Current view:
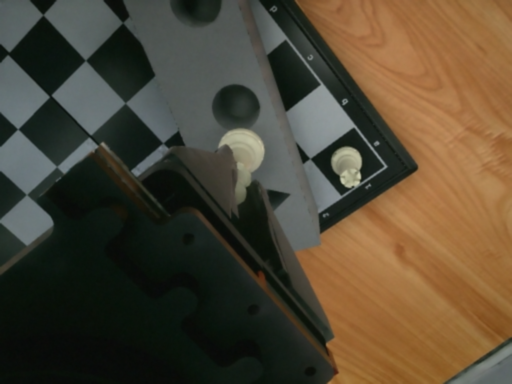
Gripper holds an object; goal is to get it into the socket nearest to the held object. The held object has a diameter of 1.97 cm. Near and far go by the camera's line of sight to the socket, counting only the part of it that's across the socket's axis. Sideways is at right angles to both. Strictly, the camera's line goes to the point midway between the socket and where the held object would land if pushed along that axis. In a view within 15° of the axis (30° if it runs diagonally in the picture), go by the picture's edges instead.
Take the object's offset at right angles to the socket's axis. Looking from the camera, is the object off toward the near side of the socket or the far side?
Far side

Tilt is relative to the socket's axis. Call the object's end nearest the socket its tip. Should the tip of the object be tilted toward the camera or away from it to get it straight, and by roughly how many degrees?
Away from the camera, 5°

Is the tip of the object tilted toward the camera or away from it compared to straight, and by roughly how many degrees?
Toward the camera, 5°

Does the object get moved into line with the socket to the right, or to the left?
left
